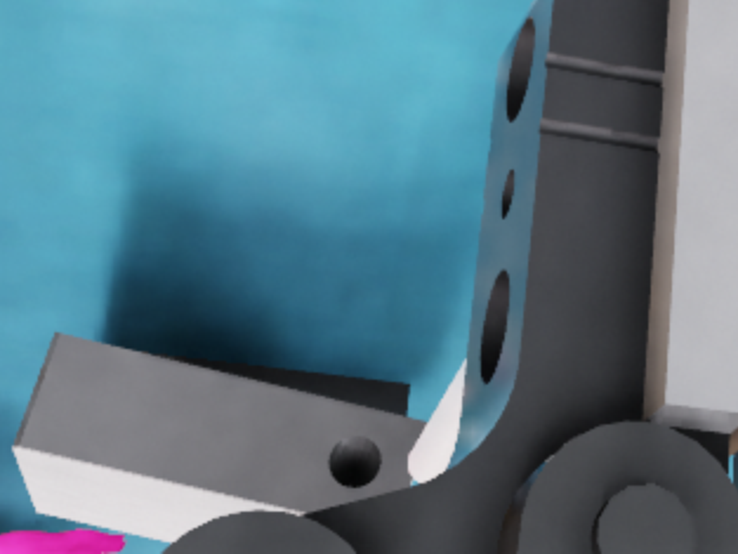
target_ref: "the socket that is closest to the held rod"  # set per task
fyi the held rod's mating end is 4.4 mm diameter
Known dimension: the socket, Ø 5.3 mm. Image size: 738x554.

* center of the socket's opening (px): x=355, y=461
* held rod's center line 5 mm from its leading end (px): x=440, y=446
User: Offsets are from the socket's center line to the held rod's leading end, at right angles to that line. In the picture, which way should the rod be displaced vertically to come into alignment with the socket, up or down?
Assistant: Up
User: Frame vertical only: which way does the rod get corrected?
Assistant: Toward the top
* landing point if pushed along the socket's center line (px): x=416, y=491
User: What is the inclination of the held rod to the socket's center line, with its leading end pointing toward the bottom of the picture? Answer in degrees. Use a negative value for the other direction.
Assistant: 12
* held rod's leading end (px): x=428, y=466
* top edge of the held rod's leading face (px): x=429, y=445
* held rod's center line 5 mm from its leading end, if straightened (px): x=433, y=456
